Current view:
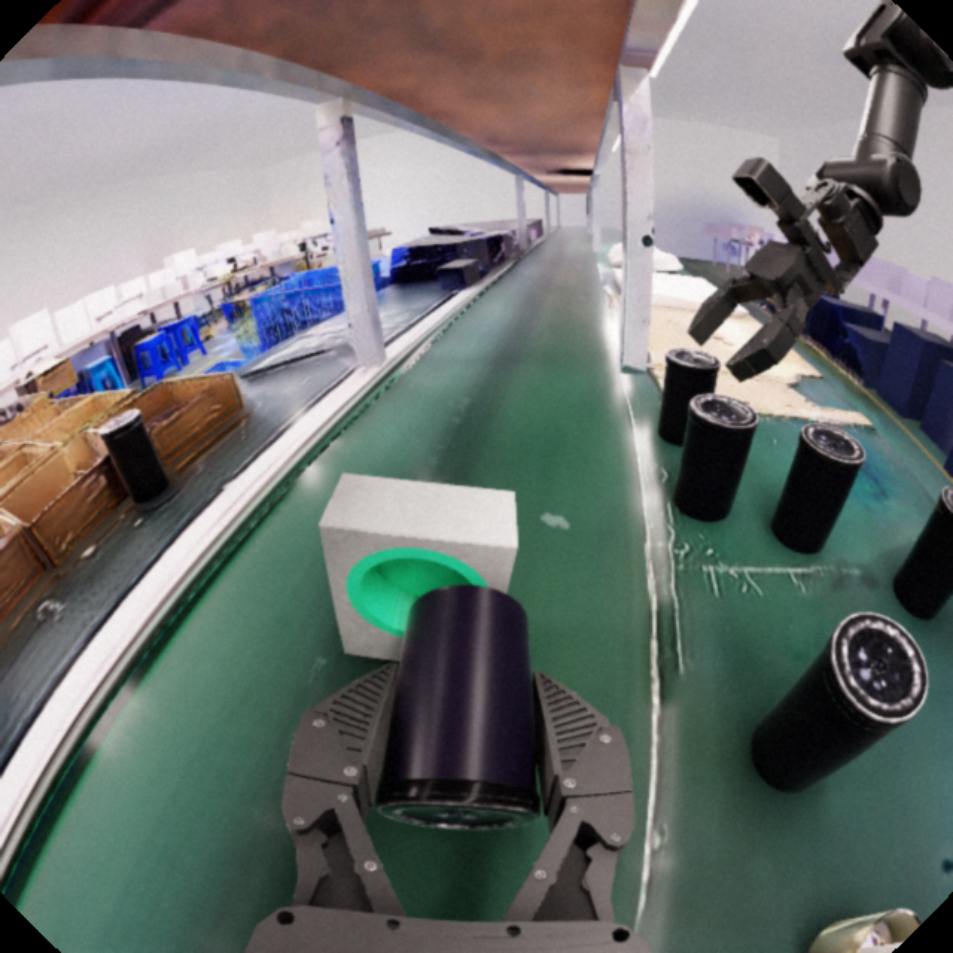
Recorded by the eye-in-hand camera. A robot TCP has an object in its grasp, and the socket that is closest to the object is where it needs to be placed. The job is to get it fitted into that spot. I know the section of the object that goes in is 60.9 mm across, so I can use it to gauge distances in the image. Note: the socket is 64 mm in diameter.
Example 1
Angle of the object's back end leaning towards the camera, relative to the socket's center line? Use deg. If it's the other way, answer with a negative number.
-1

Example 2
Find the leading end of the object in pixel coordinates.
[467, 622]

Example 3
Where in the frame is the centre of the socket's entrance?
[418, 600]

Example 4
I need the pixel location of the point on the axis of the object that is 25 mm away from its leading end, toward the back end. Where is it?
[465, 665]

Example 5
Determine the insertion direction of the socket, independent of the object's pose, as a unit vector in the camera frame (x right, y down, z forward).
[0.03, -0.57, 0.82]

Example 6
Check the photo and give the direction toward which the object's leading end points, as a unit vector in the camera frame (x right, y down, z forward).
[0.03, -0.58, 0.81]

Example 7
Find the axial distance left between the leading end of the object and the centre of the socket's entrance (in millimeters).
12.7

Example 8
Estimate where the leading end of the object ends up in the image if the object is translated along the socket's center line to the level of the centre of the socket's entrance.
[468, 603]

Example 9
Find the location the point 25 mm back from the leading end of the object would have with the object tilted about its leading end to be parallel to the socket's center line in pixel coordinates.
[465, 664]

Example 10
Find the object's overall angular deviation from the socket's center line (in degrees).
1
